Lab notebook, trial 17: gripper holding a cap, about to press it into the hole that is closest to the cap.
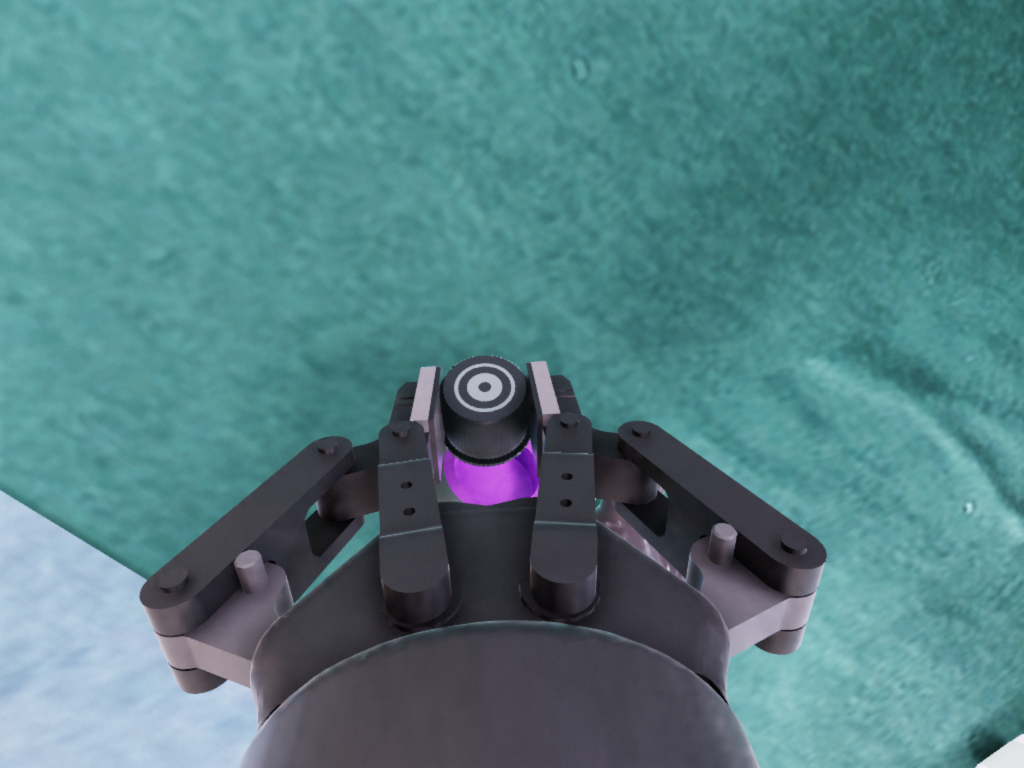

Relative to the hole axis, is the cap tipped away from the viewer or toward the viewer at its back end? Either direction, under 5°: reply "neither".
Toward

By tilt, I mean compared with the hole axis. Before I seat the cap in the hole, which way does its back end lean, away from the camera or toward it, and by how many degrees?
Toward the camera, by 9 degrees.

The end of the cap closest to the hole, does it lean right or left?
It leans right.

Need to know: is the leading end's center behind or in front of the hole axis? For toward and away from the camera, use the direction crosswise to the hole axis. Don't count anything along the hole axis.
In front

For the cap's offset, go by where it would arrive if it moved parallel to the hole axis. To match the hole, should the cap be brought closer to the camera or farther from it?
Farther

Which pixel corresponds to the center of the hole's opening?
[497, 468]

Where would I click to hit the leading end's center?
[486, 426]

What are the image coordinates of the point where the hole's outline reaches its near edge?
[486, 504]

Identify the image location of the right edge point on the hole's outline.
[539, 483]

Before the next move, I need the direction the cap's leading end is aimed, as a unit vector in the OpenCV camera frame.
[-0.01, 0.61, 0.79]

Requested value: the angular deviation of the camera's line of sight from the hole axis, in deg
37°

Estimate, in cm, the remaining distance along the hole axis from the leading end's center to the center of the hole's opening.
2.5 cm

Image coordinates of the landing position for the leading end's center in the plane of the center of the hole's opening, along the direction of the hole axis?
[473, 467]

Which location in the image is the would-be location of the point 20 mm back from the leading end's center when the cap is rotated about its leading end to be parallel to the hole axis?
[498, 387]
